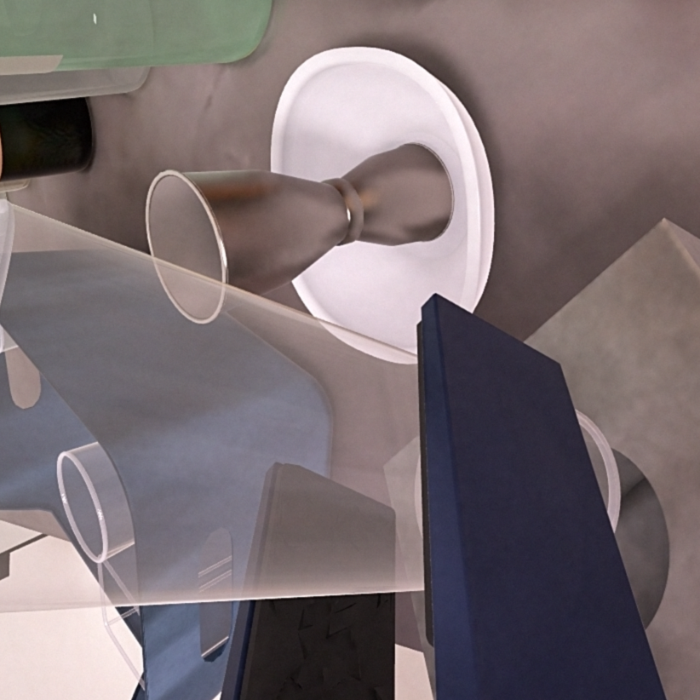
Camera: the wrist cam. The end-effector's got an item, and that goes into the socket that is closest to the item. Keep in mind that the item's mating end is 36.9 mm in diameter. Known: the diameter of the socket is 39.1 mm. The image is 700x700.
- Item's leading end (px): (549, 492)
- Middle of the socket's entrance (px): (579, 544)
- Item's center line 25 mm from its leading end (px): (454, 477)
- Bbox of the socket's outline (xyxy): [506, 441, 669, 658]
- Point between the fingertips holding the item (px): (404, 425)
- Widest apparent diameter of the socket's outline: 217 px
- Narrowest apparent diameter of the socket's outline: 163 px
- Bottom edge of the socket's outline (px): (569, 654)
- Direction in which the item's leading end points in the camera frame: [0.77, 0.29, 0.57]
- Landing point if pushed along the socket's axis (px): (574, 497)
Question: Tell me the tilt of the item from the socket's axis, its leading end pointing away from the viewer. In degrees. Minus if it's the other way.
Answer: -0.3
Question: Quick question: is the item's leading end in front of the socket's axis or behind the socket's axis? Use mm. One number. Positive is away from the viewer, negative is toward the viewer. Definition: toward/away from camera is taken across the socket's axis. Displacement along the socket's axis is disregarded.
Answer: +2
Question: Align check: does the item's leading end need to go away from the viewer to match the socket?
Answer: No
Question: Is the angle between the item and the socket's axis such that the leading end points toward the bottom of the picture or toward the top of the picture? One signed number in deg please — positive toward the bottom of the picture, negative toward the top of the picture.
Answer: -1.2
